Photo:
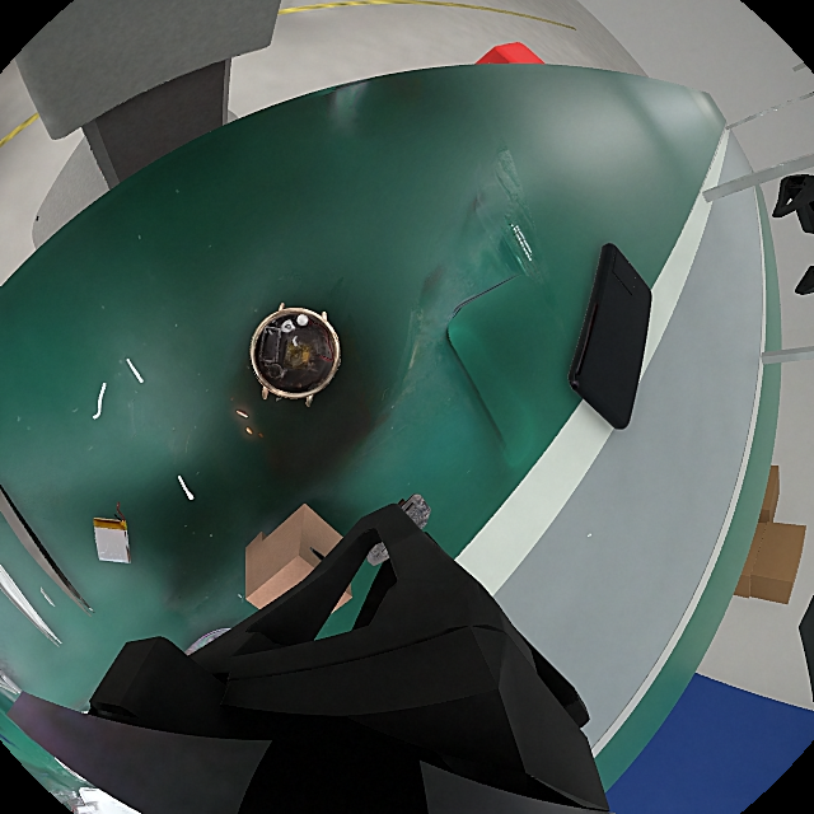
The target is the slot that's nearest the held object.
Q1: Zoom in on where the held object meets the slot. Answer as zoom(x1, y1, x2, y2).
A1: zoom(230, 460, 460, 690)
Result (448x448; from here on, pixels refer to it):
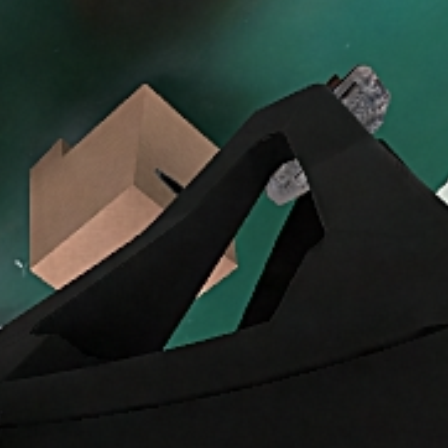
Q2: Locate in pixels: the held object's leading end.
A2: (270, 198)
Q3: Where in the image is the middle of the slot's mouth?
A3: (189, 198)
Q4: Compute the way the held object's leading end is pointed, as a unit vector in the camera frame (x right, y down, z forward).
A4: [-0.67, 0.70, -0.25]
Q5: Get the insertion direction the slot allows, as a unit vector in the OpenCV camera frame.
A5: [-0.74, 0.67, -0.04]
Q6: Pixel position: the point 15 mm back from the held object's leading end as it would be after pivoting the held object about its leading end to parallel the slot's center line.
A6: (335, 144)
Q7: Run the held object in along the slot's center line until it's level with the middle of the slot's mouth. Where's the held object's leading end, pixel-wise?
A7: (204, 250)
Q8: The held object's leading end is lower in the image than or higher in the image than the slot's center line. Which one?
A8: Lower
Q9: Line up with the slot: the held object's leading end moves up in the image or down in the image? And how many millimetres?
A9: 9.3 mm up
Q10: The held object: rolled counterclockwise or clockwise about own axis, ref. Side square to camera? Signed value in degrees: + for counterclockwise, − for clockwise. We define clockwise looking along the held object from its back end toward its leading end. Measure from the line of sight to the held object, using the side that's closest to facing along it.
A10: 30
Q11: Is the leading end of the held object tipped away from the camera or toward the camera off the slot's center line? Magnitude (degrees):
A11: 11 degrees toward
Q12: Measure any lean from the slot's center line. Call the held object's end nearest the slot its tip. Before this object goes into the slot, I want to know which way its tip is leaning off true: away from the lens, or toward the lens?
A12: Toward the lens
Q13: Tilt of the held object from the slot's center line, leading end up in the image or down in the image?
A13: Down
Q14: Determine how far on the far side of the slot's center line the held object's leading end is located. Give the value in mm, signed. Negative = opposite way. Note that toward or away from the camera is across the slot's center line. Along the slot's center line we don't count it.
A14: -10.1
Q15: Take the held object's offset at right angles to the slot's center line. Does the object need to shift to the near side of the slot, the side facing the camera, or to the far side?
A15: far
